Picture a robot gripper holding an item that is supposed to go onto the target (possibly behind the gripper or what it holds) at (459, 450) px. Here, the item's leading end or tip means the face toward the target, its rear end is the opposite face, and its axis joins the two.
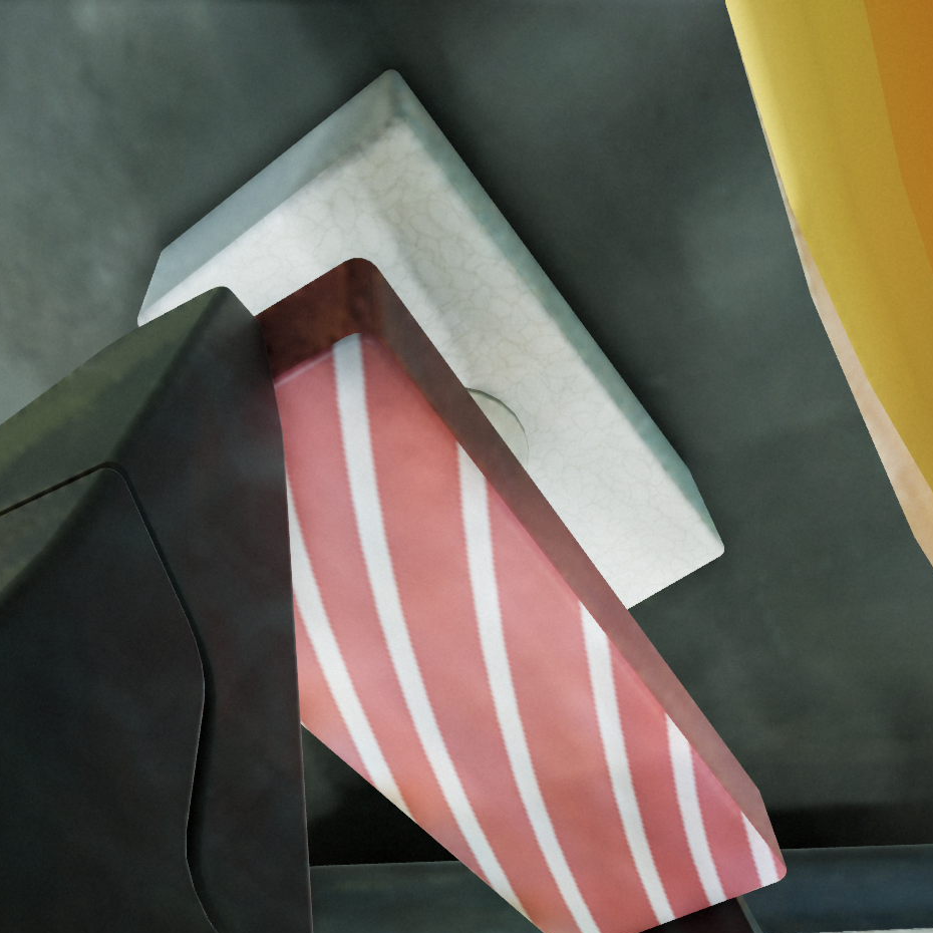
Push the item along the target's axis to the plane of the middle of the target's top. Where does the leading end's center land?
(452, 424)
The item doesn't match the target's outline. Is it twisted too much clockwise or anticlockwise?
clockwise
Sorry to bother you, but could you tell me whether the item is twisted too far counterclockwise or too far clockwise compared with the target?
Clockwise
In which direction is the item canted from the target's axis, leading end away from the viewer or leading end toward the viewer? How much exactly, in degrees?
toward, 4.7°
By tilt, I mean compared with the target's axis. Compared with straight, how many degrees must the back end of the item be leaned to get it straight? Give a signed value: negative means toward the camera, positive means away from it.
-4.7°
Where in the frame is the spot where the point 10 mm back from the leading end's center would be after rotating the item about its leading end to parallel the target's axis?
(498, 724)
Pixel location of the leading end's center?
(485, 642)
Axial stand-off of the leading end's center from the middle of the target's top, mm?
37.9 mm
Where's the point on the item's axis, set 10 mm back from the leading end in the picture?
(498, 731)
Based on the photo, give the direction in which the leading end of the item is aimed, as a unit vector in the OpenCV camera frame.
[-0.09, -0.65, 0.76]
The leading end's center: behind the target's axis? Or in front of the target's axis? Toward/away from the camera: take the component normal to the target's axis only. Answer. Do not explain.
in front
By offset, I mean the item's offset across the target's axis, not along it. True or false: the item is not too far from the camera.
True
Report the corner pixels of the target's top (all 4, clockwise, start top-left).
(126, 323), (400, 108), (732, 554), (500, 687)
